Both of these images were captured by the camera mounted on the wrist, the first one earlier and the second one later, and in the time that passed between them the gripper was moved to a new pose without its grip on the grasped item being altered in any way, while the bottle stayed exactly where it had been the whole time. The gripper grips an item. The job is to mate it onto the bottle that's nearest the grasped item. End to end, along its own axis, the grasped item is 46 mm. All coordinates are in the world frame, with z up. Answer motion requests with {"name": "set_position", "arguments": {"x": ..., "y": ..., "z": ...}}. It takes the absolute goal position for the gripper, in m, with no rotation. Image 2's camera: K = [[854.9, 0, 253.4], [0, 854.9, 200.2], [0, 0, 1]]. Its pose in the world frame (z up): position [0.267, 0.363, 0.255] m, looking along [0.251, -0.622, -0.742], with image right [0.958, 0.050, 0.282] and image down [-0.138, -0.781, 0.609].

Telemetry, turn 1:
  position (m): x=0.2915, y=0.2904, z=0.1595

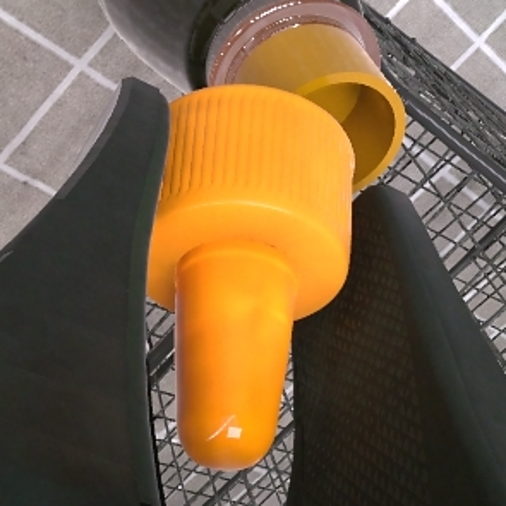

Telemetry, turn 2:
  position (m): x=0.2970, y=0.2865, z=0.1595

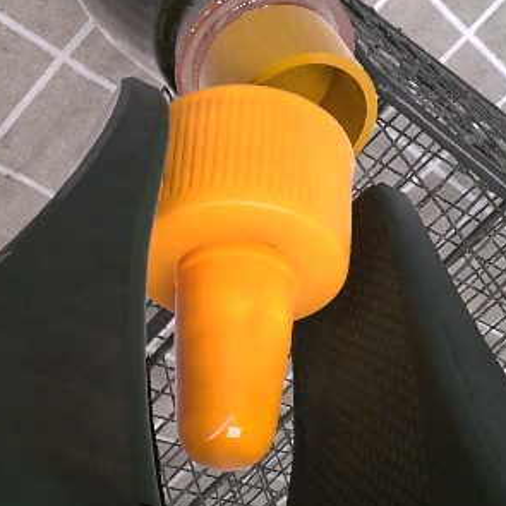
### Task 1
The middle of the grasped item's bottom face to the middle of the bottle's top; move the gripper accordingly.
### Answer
{"name": "set_position", "arguments": {"x": 0.3077, "y": 0.2878, "z": 0.1537}}
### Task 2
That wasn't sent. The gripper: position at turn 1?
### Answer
x=0.2915, y=0.2904, z=0.1595
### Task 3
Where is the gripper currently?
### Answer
x=0.2970, y=0.2865, z=0.1595
